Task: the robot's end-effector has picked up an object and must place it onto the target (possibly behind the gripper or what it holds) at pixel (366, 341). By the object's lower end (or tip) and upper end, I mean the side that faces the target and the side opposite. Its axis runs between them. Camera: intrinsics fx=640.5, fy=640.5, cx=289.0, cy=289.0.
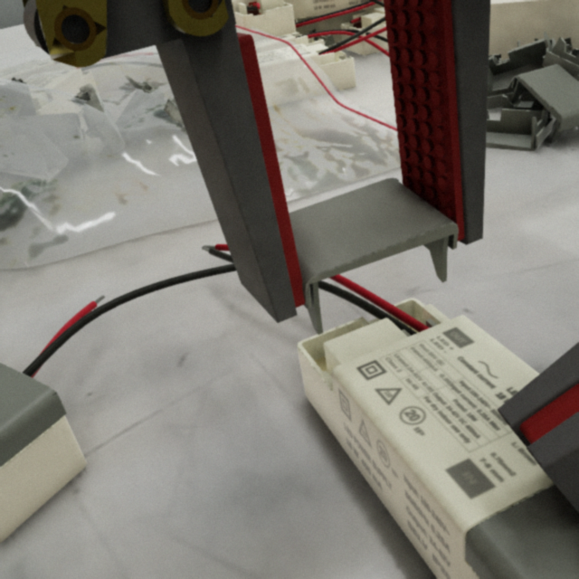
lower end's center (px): (360, 282)
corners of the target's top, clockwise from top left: (321, 342), (387, 316), (413, 340), (344, 368)
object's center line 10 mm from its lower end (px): (359, 249)
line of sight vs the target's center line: 52.0°
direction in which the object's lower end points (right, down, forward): [0.09, 0.77, 0.64]
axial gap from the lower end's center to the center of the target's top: 18.2 mm
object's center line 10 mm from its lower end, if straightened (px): (356, 247)
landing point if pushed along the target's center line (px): (366, 340)
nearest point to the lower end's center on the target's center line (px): (360, 283)
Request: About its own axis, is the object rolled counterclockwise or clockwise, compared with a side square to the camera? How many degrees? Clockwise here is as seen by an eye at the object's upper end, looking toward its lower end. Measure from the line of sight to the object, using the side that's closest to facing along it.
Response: 30.9° counterclockwise
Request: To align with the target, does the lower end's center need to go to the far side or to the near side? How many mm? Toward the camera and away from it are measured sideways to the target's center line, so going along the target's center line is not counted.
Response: 0.4 mm to the near side
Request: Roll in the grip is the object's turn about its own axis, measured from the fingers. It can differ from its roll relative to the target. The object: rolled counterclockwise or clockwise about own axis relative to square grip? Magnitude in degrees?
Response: 0.6° counterclockwise
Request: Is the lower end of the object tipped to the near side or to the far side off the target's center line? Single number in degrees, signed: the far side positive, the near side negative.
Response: +6.7
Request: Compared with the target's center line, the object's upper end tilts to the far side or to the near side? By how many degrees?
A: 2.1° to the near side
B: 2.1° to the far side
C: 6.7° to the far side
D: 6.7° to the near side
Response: D
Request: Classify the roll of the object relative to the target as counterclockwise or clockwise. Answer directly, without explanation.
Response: counterclockwise
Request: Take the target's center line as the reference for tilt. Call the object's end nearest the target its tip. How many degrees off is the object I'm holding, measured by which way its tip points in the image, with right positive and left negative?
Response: -3.7°
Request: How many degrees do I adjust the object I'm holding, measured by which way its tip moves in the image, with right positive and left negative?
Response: 3.7°
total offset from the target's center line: 0.4 mm
